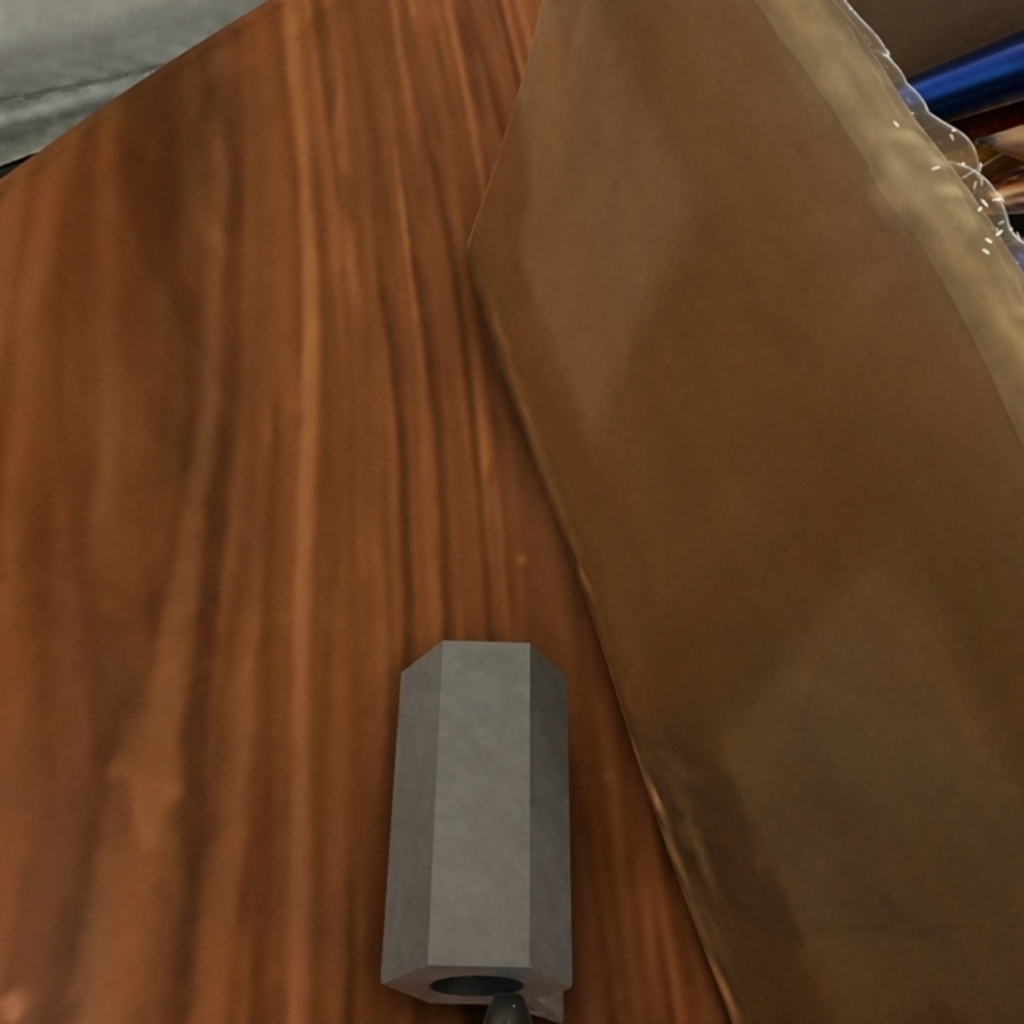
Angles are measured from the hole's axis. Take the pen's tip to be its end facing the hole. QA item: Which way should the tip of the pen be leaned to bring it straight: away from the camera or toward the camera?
The tip should be leaned 14° away from the camera.
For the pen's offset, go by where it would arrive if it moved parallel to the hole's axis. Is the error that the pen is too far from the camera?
No
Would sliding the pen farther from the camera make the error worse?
No
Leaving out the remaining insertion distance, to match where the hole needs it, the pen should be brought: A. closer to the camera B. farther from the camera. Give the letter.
B
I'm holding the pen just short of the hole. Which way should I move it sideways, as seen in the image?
Left.
